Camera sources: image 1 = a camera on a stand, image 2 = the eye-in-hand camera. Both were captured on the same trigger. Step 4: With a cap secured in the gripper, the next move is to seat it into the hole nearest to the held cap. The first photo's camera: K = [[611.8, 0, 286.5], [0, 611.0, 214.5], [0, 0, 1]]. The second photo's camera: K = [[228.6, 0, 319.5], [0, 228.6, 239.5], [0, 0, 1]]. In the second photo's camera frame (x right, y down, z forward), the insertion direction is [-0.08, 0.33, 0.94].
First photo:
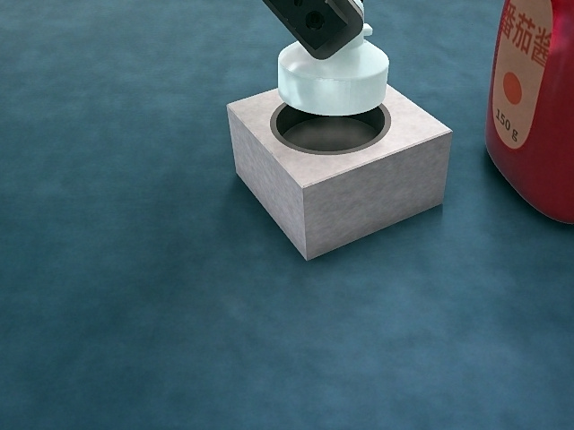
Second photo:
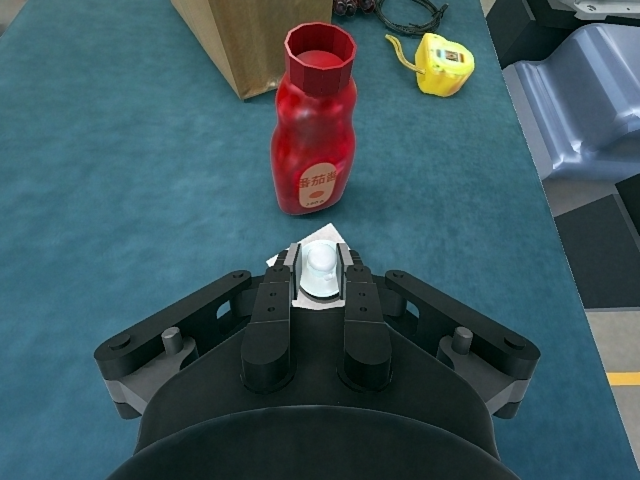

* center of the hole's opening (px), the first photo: (330, 119)
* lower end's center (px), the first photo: (331, 92)
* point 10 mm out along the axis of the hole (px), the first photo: (329, 98)
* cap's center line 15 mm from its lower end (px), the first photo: (333, 55)
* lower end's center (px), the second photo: (322, 270)
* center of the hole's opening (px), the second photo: (324, 273)
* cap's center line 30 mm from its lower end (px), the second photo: (322, 258)
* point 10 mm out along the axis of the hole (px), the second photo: (325, 271)
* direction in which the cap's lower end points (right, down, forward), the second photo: [0.03, 0.38, 0.92]
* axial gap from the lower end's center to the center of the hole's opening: 11.2 mm
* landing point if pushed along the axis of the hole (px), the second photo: (321, 273)
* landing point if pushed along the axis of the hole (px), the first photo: (331, 116)
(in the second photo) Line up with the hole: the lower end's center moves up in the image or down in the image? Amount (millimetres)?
down, 0.6 mm
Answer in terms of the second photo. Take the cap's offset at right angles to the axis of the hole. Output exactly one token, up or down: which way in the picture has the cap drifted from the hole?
up
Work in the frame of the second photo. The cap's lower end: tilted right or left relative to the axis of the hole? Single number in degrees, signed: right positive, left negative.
6
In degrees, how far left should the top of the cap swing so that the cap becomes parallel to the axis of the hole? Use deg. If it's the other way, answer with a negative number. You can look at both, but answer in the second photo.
-6
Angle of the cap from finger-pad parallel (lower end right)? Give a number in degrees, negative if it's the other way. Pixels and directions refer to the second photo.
1
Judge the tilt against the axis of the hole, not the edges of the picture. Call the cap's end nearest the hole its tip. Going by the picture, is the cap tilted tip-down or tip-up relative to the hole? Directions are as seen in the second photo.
tip-down
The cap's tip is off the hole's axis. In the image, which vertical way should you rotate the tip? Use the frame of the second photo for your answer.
Up
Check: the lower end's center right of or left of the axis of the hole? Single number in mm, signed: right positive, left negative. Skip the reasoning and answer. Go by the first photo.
0.7
